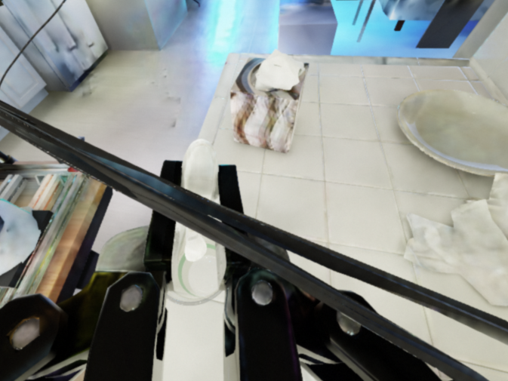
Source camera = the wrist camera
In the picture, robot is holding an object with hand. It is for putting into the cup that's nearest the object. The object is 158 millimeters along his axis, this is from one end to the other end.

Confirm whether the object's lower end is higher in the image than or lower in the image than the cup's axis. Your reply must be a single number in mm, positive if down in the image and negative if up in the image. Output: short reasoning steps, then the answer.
Lower end at (191,260), cup at (193,254)
Gap along the axis ≈ 49.6 mm
Pushed straight in, it lands at (200,273)
Its miss has a component of 18.8 px down in the image
Scale that way ≈ 1.0 px/mm
Offset = 18.8 / 1.0 = 18.8 mm
Final answer: 18.8
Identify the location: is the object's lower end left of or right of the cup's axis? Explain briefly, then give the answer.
Lower end at (191,260), cup at (193,254)
Gap along the axis ≈ 49.6 mm
Pushed straight in, it lands at (200,273)
Its miss has a component of 8.9 px right
Scale that way ≈ 0.93 px/mm
Offset = 8.9 / 0.93 = 9.6 mm
Final answer: Right
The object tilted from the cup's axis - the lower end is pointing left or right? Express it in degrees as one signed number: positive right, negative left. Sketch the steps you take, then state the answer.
Lower end at (191,260)
50 mm back along its center line: (193,244)
If it were straight, that would be at (177,241)
The difference has a component of 15.6 px right
At about 1.45 px/mm, that's 15.6 / 1.45 = 10.8 mm
Its rear end leans asin(10.8 / 50) = 12° that way, so its lower end points left
Final answer: -12
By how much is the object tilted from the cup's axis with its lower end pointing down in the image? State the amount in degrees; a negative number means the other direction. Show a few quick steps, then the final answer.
Lower end at (191,260)
50 mm back along its center line: (193,244)
If it were straight, that would be at (177,241)
The difference has a component of 2.2 px down in the image
At about 1.48 px/mm, that's 2.2 / 1.48 = 1.5 mm
Its rear end leans asin(1.5 / 50) = 2° that way, so its lower end points up in the image
Final answer: -2
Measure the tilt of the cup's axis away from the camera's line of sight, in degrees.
19 degrees
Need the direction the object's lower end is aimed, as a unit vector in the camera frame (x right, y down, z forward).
[-0.13, 0.56, 0.82]
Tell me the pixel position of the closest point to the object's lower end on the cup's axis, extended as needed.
(182,239)
